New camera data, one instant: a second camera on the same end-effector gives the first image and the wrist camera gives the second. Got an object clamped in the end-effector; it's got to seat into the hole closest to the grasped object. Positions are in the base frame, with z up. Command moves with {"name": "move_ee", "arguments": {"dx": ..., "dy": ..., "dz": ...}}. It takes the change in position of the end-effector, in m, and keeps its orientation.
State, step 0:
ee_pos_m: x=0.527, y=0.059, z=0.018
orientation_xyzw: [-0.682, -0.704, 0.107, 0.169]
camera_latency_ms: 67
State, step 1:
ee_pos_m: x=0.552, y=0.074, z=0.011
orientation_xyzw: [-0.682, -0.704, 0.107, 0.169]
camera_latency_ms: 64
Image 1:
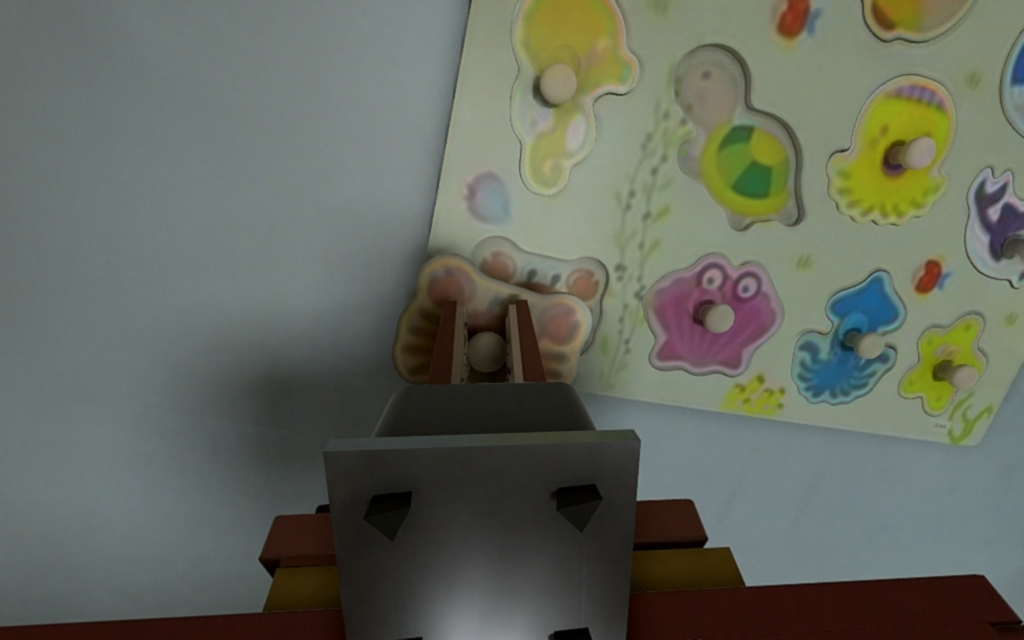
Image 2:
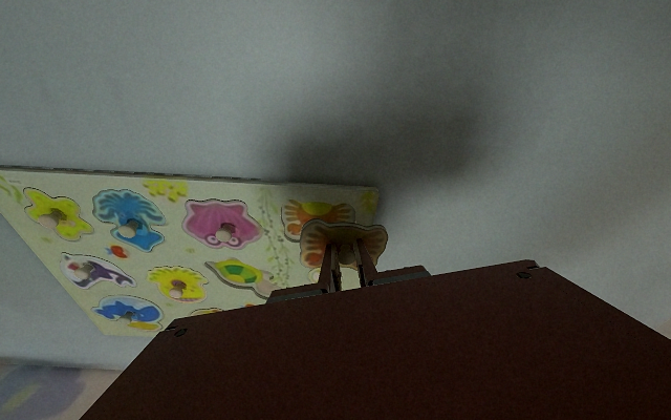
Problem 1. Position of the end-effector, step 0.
x=0.527, y=0.059, z=0.018

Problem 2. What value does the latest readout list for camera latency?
64 ms
